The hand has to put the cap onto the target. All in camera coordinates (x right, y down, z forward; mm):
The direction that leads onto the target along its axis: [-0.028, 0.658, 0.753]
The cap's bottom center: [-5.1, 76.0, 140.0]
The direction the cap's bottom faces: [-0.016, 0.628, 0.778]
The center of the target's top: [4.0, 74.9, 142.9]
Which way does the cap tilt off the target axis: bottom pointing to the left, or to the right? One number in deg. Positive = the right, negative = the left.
+0.7
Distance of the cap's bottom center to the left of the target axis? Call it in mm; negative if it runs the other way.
+9
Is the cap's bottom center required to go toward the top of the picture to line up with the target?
Yes
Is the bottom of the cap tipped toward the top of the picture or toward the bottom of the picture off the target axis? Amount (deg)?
Up, 2.2 degrees
